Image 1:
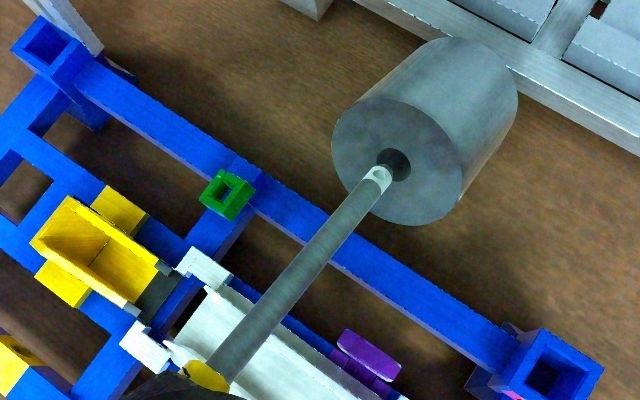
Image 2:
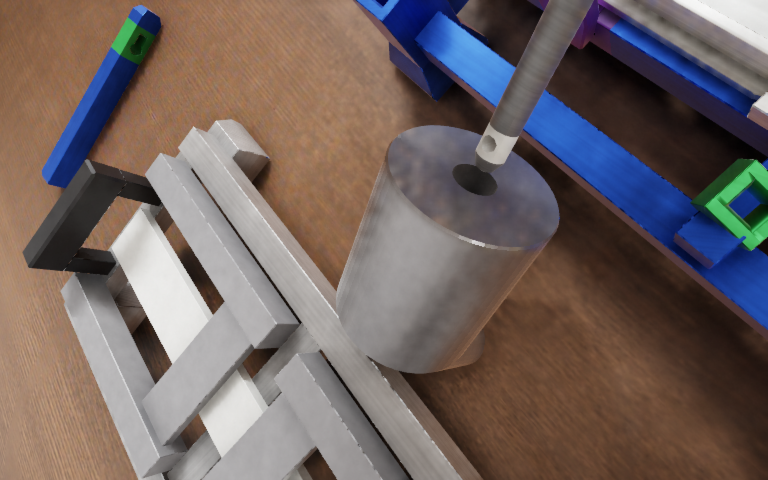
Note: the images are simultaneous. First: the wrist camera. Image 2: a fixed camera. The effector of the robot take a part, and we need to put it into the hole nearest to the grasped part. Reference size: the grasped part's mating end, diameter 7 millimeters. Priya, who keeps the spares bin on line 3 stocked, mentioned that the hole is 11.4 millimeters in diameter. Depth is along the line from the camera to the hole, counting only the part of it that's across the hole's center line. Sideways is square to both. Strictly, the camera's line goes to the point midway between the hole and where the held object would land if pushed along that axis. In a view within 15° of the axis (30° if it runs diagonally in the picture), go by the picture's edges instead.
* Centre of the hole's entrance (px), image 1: x=393, y=165
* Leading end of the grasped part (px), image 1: x=385, y=170
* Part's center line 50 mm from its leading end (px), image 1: x=298, y=275
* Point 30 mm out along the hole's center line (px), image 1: x=345, y=217
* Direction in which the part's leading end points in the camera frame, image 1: [0.49, -0.54, 0.68]
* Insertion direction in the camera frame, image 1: [0.51, -0.51, 0.70]
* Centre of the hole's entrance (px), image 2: x=475, y=179
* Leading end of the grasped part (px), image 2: x=484, y=167
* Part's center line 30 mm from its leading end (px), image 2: x=551, y=38
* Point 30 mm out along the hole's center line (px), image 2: x=539, y=60
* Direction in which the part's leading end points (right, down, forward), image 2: [-0.29, 0.71, 0.65]
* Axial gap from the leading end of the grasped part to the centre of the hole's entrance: 4 mm
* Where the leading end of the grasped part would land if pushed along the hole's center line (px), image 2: x=476, y=181
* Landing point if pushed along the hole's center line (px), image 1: x=391, y=163
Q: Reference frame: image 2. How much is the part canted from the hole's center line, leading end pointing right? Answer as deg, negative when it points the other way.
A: 1
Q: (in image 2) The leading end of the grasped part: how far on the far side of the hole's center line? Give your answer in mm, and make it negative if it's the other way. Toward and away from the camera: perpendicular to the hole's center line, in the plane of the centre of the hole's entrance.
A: 0
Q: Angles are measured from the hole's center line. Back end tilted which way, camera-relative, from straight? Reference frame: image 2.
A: Away from the camera.
